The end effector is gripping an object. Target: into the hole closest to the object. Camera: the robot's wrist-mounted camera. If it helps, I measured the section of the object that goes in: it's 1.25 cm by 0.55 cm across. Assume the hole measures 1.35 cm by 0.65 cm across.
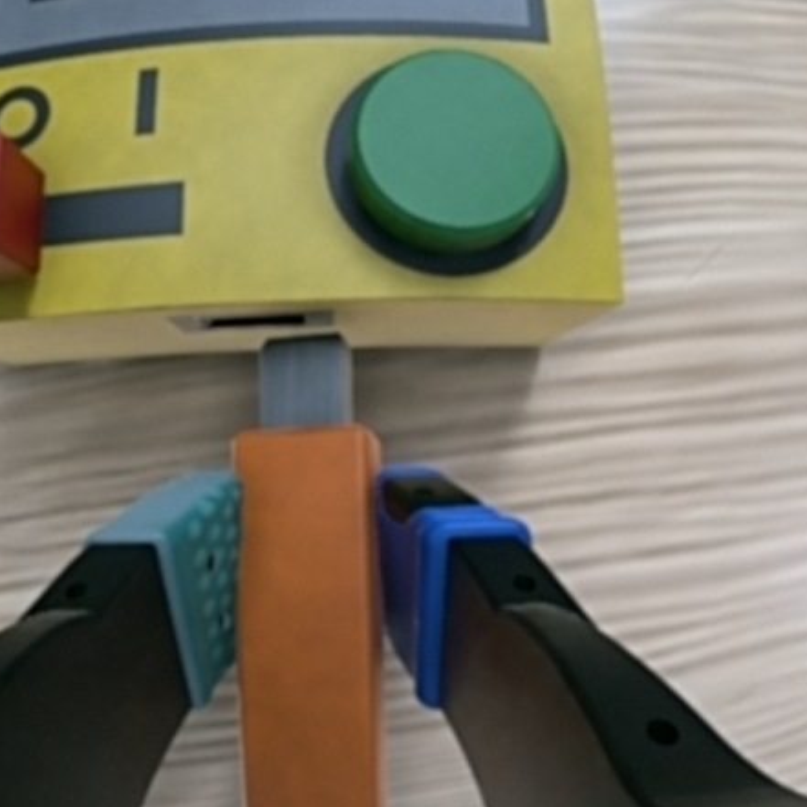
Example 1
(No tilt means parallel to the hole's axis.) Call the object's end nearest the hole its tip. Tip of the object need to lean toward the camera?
Yes

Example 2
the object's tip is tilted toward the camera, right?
no

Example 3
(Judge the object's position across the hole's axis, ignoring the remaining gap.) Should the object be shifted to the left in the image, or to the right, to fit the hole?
It should be shifted to the left.

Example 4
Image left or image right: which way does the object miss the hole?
Image right
